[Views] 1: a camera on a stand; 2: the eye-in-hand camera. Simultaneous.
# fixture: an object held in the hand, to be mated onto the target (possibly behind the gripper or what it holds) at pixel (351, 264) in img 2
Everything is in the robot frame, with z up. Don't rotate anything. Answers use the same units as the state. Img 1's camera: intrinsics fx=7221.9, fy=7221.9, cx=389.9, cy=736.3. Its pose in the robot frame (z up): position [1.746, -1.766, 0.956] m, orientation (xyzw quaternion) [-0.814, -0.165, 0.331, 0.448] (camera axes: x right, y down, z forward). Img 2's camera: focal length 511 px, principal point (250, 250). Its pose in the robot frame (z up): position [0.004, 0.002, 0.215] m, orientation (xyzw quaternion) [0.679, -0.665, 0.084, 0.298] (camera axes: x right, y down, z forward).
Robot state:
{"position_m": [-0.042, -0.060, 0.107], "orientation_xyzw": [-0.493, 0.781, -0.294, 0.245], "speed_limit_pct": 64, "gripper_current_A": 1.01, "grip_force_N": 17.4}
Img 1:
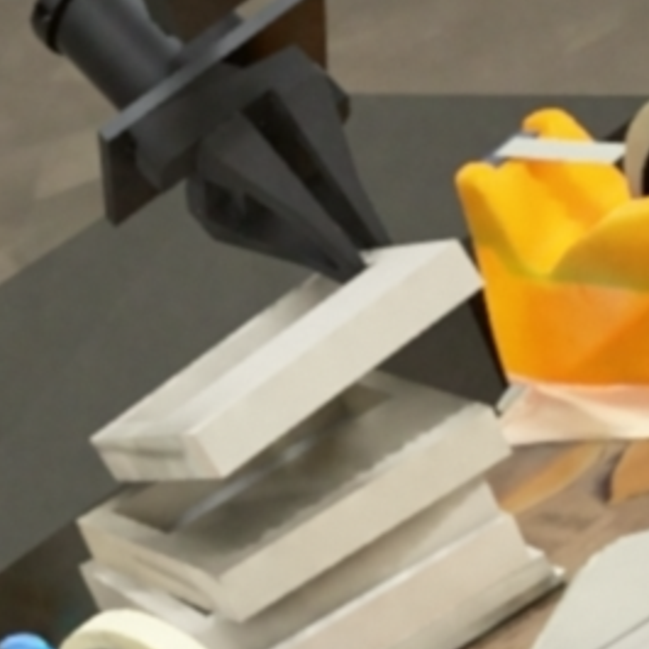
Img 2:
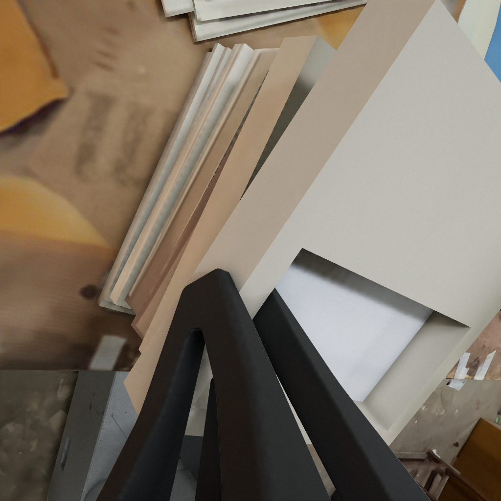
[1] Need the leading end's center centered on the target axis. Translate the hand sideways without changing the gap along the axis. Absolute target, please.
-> [-0.050, -0.076, 0.107]
